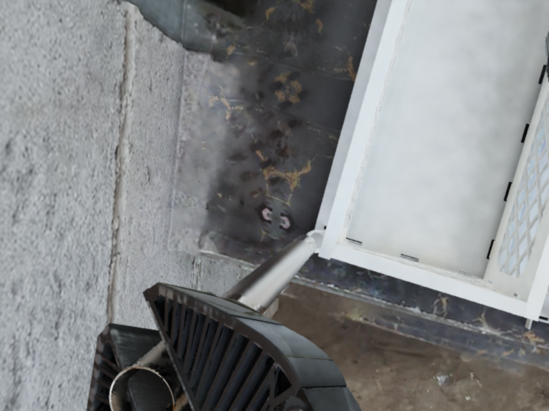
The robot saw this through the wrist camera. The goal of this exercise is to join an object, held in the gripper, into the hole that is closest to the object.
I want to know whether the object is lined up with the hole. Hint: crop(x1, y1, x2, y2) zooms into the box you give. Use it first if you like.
crop(250, 180, 350, 280)
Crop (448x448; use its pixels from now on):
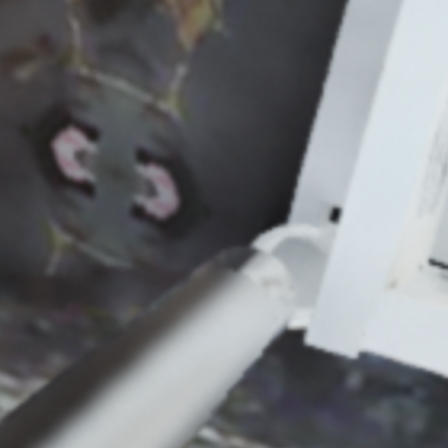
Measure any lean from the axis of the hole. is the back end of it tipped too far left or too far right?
left
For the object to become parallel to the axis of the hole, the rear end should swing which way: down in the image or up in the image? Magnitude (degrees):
up, 5°
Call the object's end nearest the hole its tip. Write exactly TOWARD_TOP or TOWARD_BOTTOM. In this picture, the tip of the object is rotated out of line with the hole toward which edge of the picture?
TOWARD_TOP
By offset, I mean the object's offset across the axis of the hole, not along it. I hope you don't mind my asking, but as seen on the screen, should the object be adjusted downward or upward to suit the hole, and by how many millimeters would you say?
Downward, 2.0 mm
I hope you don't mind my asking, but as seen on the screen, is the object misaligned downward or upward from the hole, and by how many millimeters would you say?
Upward, 2.0 mm
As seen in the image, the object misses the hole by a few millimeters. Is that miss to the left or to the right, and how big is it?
To the right, 2.7 mm
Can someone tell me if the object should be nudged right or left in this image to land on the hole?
It should be nudged left.
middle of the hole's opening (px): (292, 277)
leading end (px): (244, 297)
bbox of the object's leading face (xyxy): [194, 246, 295, 348]
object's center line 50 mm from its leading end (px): (185, 353)
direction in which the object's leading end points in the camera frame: [0.21, -0.06, 0.98]
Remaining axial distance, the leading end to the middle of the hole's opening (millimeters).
Unclear from nearly end-on: probably 69 to 114 mm. A look from the side would help.
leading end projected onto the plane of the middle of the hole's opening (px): (305, 267)
